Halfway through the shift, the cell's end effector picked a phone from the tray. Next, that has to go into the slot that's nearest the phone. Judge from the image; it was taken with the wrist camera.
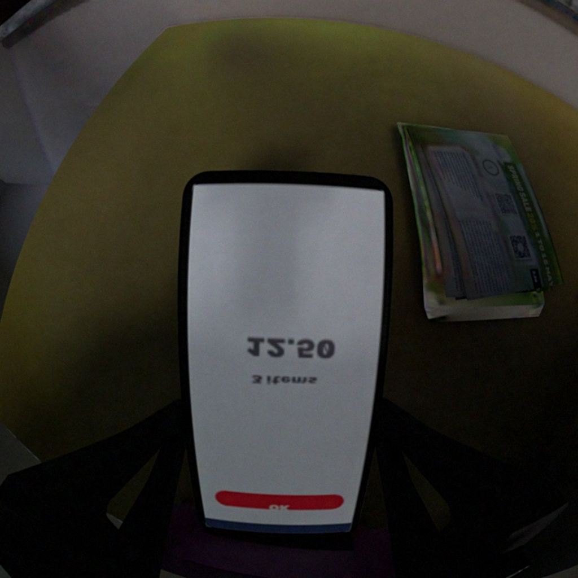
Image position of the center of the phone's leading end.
(277, 534)
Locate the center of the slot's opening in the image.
(278, 538)
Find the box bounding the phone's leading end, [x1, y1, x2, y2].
[208, 522, 347, 538]
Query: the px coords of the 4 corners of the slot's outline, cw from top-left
(206, 517), (355, 535), (356, 550), (200, 531)
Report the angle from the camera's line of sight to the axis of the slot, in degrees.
28°
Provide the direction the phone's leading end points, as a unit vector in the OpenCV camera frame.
[-0.03, 1.00, 0.04]
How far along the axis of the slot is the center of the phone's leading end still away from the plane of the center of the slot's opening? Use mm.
4.8 mm
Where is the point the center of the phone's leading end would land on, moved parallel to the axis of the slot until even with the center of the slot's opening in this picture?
(277, 538)
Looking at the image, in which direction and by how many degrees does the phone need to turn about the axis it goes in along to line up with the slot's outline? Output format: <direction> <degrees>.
clockwise 6
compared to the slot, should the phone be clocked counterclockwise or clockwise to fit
clockwise
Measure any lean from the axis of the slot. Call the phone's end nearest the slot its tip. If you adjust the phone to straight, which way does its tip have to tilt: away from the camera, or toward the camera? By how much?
Away from the camera, 10 degrees
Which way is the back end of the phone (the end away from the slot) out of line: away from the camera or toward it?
Away from the camera
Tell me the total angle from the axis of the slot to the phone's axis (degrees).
10°
